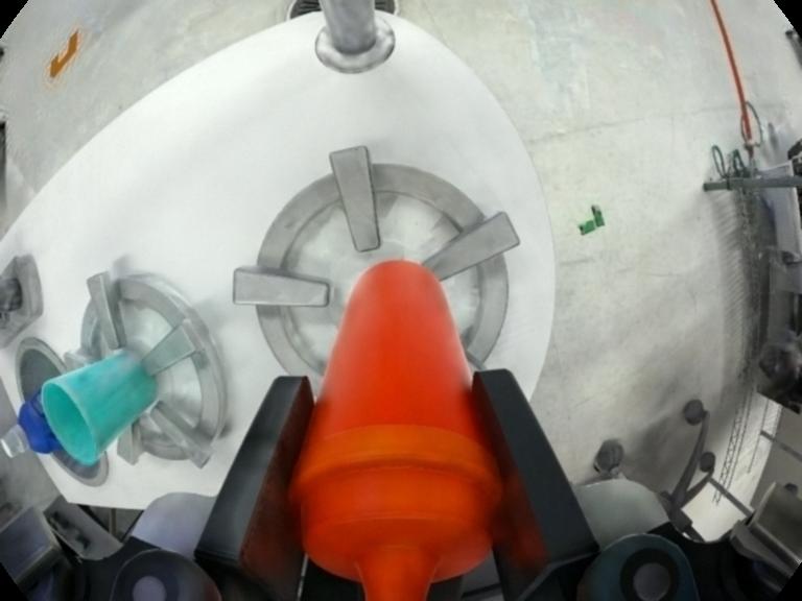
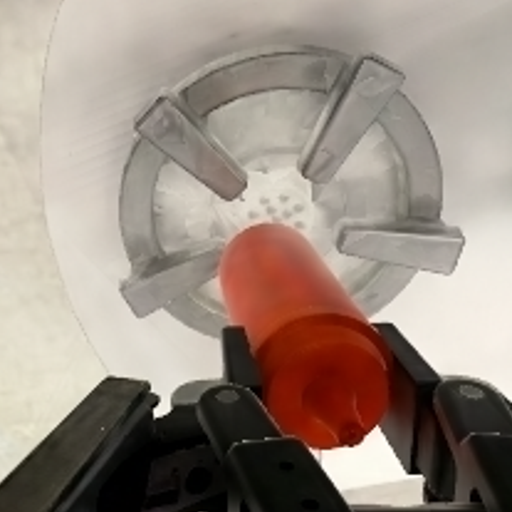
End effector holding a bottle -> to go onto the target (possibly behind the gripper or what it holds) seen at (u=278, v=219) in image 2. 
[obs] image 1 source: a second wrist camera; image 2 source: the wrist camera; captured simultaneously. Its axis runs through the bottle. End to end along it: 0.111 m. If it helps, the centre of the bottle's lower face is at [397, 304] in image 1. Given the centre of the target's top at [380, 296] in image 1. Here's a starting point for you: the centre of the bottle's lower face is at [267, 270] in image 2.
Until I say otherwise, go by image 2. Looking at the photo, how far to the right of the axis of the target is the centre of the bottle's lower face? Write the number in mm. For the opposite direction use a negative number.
-8

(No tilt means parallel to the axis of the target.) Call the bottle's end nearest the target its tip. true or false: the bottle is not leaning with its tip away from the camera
false

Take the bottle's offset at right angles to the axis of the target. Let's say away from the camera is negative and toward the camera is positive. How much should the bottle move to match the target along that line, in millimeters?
+1 mm

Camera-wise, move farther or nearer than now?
Nearer
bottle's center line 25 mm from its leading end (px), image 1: [397, 337]
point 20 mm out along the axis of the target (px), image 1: [378, 304]
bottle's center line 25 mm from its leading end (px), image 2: [278, 291]
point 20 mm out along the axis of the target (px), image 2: [284, 241]
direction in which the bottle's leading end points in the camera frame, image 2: [0.02, -0.30, 0.95]
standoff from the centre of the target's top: 37 mm
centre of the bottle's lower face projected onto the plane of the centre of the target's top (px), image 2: [258, 227]
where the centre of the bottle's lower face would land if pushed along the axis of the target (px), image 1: [395, 289]

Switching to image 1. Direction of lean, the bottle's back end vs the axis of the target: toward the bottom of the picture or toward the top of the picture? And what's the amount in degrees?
13° down

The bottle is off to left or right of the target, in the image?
Right
